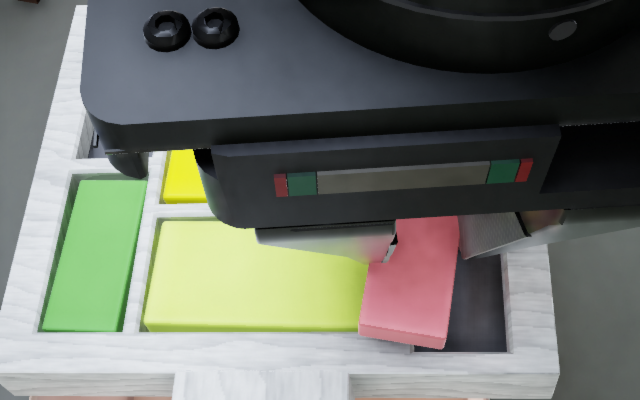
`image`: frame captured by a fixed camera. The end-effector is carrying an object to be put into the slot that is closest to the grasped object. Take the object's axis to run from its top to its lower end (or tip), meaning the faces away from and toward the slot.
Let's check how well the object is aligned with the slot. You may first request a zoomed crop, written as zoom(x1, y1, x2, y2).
zoom(170, 40, 530, 400)
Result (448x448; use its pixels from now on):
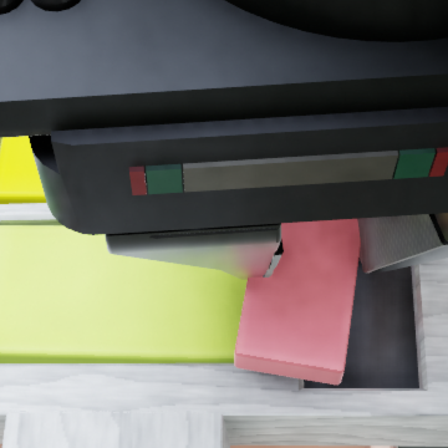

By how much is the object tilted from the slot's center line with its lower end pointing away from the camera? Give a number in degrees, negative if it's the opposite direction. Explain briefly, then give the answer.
Lower end at (303, 269)
10 mm back along its center line: (306, 245)
If it were straight, that would be at (301, 243)
The difference has a component of 1.7 px towards the camera
At about 4.93 px/mm, that's 1.7 / 4.93 = 0.3 mm
Its top leans asin(0.3 / 10) = 2° that way, so its lower end points away from the camera
=> 2

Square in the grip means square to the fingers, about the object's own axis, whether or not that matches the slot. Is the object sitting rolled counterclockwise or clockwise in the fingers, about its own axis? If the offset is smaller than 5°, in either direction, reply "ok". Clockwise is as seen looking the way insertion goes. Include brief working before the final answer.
Across its lower end, its midline runs from (252, 261) to (354, 277)
Square in the fingers, that would run from (252, 272) to (354, 265)
So it's rolled about 14° clockwise
=> clockwise

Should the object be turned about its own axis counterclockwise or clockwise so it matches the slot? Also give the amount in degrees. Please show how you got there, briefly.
Across its lower end, its midline runs from (252, 261) to (354, 277)
Matched to the slot, that would run from (251, 267) to (354, 270)
So it's rolled about 8° clockwise
=> 8° counterclockwise

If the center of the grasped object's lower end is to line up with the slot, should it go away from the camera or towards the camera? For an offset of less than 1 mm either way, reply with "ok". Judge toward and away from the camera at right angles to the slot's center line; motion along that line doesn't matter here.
away

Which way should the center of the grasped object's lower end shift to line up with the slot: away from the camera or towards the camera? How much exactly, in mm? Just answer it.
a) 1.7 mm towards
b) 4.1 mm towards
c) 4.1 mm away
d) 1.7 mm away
d
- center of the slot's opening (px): (358, 273)
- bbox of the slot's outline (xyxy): [298, 169, 425, 388]
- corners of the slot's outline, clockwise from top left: (298, 172), (410, 169), (425, 388), (300, 388)
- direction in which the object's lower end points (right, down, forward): [0.03, 0.48, 0.87]
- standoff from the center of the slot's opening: 5.3 mm
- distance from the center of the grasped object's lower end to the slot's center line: 10.4 mm
